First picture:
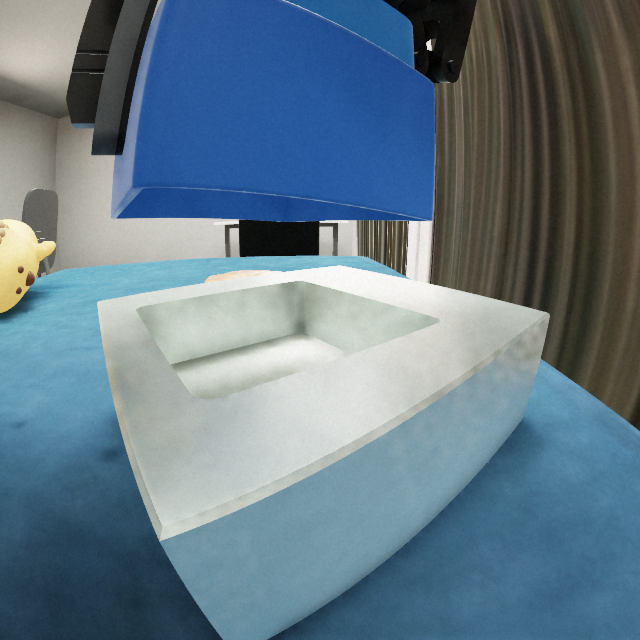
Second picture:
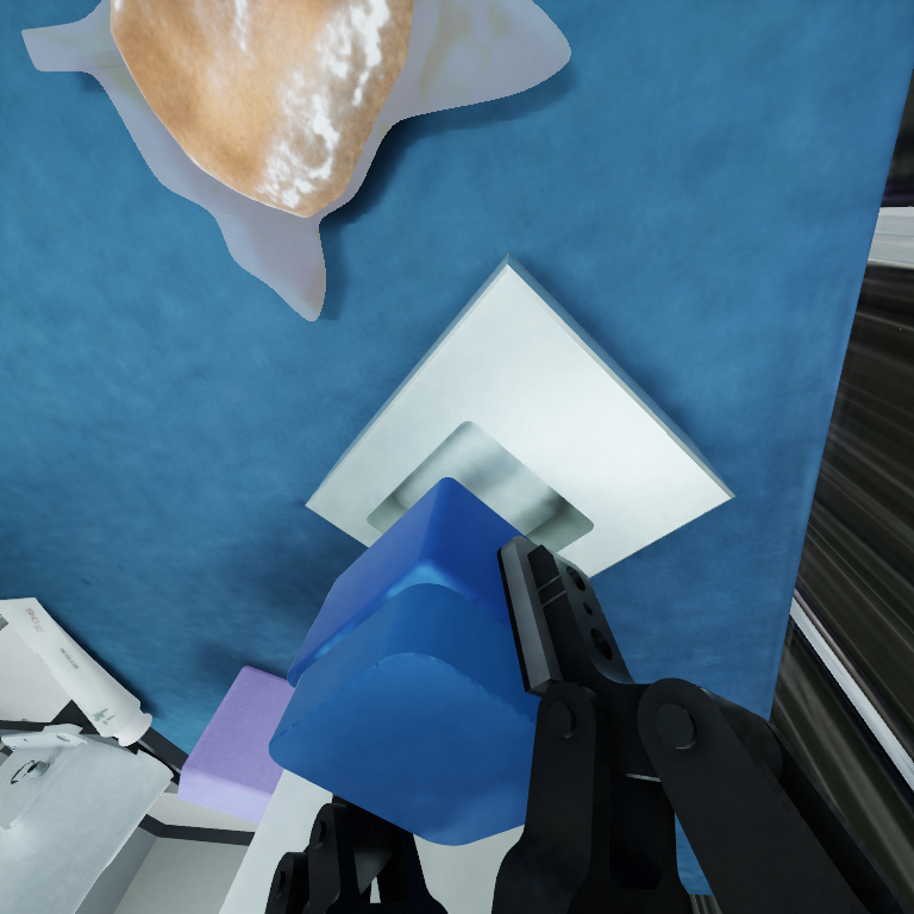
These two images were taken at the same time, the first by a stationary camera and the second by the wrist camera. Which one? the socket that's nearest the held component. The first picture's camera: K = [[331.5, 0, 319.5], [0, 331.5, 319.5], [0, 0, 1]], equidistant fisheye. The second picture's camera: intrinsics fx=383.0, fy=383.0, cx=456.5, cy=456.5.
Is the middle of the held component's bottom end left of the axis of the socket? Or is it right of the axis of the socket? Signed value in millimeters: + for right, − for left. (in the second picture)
-3.3
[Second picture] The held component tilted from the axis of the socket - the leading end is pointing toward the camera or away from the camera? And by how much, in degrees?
Away, 5 degrees
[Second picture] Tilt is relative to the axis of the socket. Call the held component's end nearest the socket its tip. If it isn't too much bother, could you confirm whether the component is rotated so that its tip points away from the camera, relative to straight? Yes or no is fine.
Yes
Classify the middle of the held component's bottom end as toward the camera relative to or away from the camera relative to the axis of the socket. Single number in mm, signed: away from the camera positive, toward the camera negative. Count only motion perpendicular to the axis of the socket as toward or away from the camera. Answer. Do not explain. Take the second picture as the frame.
5.5
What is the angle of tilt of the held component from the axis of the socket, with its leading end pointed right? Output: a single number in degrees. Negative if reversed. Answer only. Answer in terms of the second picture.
-1
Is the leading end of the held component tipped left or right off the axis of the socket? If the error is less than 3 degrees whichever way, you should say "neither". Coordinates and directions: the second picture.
neither
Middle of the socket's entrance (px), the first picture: (273,313)
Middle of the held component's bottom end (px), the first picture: (250,211)
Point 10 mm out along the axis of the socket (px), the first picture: (272,277)
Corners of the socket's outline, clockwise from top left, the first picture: (134,307), (301,280), (445,320), (198,404)
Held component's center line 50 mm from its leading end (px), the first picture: (264,40)
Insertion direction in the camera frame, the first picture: [-0.01, 0.95, 0.31]
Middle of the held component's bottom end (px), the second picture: (457,586)
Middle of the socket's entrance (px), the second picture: (475,523)
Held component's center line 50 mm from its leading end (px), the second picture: (435,747)
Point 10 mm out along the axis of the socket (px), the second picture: (473,541)
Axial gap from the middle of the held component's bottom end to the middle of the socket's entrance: 27.6 mm
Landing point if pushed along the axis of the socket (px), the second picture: (465,532)
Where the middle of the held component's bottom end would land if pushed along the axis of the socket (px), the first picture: (253,317)
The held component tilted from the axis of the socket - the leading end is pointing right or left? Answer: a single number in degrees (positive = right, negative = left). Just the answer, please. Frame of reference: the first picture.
-3
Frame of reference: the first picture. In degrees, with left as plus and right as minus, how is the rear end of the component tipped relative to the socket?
-3°
